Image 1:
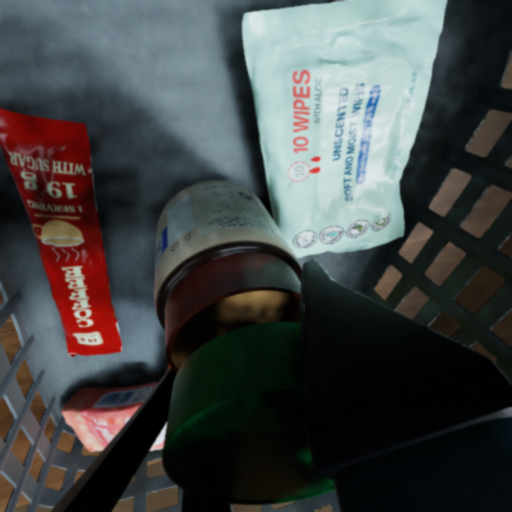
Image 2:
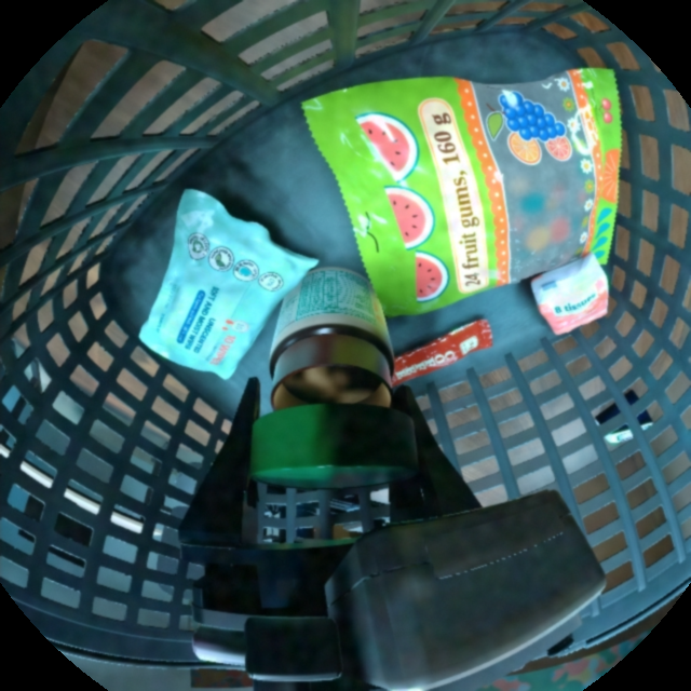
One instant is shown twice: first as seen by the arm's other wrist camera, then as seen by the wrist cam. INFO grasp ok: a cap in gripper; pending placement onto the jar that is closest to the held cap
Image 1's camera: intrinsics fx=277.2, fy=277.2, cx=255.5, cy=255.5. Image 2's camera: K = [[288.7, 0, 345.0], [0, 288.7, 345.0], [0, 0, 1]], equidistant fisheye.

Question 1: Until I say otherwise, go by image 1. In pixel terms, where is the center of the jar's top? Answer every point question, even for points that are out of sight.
[246, 342]
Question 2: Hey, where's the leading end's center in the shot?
[271, 392]
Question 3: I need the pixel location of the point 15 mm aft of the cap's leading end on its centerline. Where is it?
[278, 438]
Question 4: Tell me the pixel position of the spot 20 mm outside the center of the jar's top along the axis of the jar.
[260, 393]
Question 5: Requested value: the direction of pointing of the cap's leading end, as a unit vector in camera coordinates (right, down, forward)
[-0.08, -0.51, 0.85]
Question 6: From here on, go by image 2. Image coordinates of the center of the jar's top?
[332, 406]
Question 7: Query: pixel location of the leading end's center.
[333, 433]
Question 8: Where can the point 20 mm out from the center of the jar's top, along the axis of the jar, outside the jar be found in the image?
[332, 443]
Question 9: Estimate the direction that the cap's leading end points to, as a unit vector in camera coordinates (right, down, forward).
[-0.05, -0.83, 0.56]
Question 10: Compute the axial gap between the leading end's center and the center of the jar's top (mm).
18.8 mm
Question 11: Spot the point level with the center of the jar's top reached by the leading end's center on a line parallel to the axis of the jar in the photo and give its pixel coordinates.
[332, 398]
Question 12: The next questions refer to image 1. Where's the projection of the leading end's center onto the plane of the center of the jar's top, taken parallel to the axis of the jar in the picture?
[257, 346]
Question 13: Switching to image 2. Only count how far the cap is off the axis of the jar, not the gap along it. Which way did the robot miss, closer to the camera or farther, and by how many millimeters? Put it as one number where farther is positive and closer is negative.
-6.3 mm
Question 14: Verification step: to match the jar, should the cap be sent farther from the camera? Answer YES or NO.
YES
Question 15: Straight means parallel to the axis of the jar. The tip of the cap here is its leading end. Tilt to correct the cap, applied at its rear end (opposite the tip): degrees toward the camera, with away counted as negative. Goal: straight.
13°
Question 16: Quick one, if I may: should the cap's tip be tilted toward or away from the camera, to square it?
Away
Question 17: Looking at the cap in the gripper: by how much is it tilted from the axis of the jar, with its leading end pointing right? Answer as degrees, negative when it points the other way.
-1
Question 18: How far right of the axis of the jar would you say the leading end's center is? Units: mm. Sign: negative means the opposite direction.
0.2
